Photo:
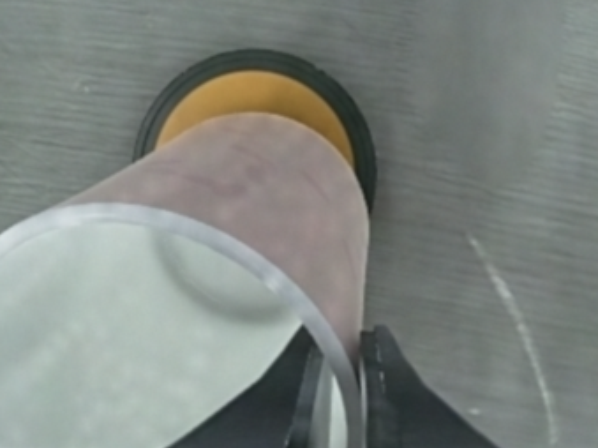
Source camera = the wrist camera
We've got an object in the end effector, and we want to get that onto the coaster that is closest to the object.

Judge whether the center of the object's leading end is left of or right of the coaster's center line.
Right
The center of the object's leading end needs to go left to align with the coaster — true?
Yes
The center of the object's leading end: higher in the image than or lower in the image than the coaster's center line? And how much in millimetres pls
Lower, 12.3 mm
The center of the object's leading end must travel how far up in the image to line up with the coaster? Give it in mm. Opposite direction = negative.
12.3
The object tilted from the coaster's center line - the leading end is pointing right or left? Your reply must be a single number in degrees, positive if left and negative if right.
0
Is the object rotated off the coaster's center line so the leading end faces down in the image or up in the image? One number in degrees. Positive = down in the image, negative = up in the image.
-13
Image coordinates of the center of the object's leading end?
(257, 218)
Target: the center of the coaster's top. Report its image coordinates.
(250, 174)
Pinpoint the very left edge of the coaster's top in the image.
(130, 177)
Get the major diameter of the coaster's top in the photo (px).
251 px
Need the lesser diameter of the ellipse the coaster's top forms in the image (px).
245 px
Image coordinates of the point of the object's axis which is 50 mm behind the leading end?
(216, 285)
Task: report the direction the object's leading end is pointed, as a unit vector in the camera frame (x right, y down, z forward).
[0.11, -0.47, 0.87]
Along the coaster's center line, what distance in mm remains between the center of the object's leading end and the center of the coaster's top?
Hard to tell when looking along the axis: roughly 14 to 40 mm. A look from the side would settle it.
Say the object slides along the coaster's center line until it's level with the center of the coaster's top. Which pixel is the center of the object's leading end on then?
(268, 211)
